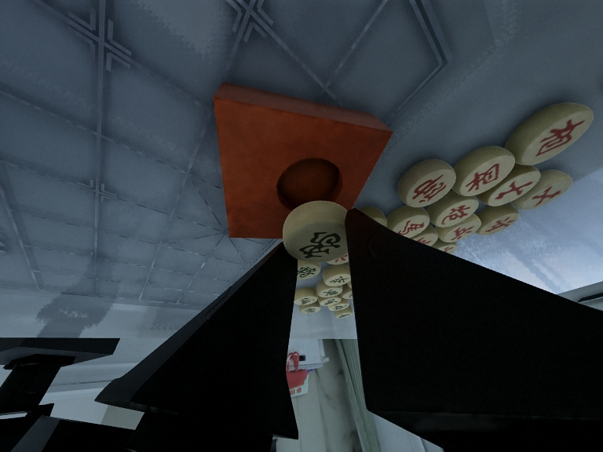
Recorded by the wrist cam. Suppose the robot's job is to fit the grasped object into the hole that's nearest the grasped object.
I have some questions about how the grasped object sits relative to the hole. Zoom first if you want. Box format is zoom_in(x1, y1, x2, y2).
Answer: zoom_in(240, 130, 390, 280)
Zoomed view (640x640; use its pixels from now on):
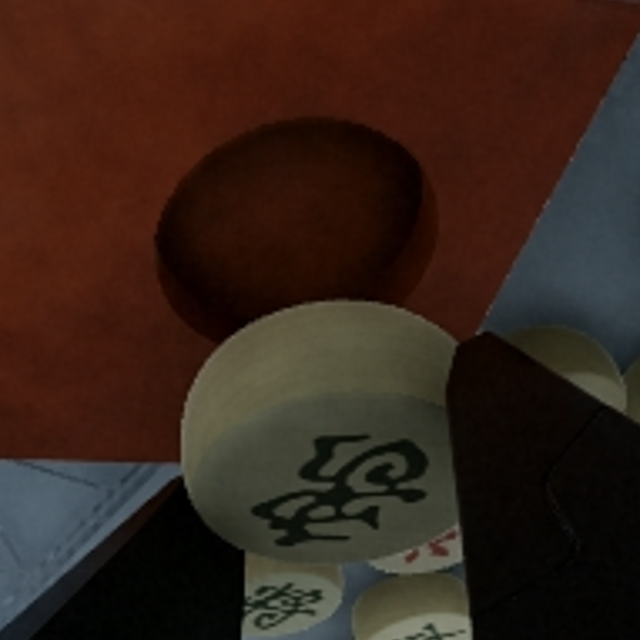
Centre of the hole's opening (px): [298, 252]
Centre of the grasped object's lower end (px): [330, 403]
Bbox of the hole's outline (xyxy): [154, 117, 438, 356]
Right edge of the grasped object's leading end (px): [474, 376]
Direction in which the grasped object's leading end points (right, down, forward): [-0.03, -0.75, 0.66]
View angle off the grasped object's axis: 49°
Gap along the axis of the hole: 18 mm
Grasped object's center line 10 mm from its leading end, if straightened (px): [347, 466]
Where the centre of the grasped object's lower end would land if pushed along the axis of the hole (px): [305, 307]

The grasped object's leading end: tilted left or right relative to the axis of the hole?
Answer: Right

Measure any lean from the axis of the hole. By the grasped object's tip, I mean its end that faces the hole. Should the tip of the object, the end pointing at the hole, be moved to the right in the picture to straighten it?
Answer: No

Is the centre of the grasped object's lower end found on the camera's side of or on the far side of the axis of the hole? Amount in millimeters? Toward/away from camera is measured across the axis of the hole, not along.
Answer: Far side, 9 mm

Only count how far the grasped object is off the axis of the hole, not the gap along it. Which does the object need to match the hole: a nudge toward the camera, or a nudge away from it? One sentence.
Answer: It needs a nudge toward the camera.
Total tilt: 6°
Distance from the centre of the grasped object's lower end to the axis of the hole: 10 mm
